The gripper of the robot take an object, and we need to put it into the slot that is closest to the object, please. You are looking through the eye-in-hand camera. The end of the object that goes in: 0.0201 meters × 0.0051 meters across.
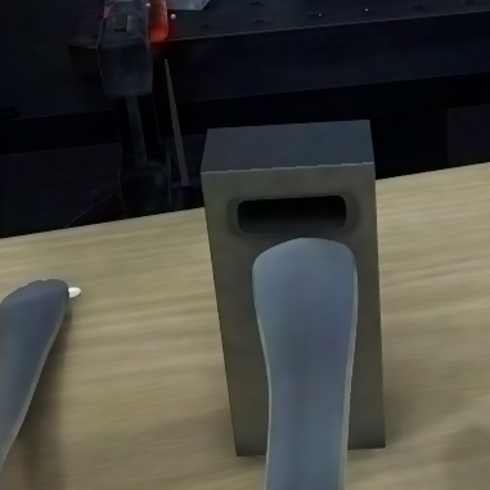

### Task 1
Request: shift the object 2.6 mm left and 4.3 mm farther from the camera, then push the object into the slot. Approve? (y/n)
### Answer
No. Turn the object 2° clockwise, as seen from its tail end. Then make that move, and guide it straight in.
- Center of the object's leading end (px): [303, 243]
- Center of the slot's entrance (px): [292, 215]
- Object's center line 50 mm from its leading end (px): [306, 410]
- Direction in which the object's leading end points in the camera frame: [-0.04, -0.47, 0.88]
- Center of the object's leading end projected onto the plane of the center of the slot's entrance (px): [304, 198]
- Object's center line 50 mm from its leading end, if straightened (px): [303, 410]
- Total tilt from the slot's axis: 1°
